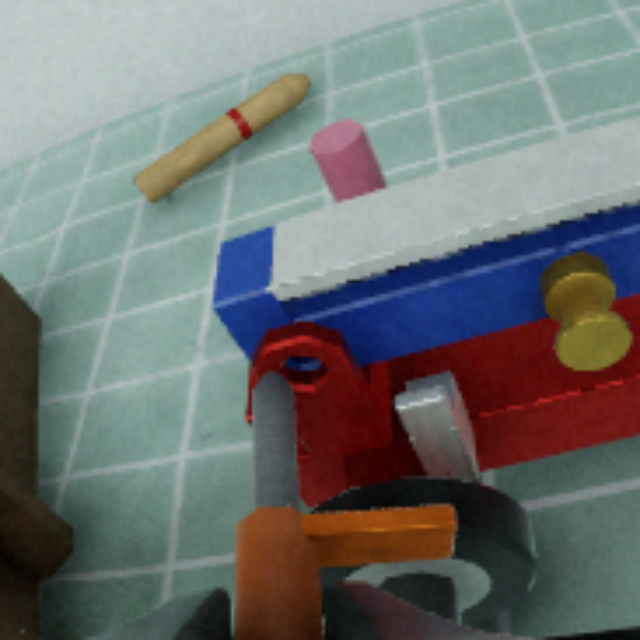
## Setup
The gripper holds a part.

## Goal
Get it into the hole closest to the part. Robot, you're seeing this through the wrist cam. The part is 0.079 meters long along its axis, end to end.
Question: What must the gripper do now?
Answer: Tilt the part's rear end 3° left and 8° away from the camera, pivoting on its leading end. Shift the part 5.9 mm right. Then slide it straight in.
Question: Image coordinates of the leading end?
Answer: (273, 379)
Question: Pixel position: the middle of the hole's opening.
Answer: (303, 374)
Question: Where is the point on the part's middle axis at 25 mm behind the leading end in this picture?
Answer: (275, 475)
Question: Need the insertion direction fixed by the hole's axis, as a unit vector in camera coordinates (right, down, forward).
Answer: [0.03, -0.76, 0.65]
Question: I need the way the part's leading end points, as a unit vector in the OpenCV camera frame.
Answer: [-0.03, -0.66, 0.75]
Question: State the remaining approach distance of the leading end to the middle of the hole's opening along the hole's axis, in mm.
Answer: 1.5 mm
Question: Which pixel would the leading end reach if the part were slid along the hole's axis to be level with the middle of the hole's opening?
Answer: (273, 373)
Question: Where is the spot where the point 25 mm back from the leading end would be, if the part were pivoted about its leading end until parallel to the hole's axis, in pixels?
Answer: (267, 486)
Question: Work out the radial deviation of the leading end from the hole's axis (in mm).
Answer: 5.9
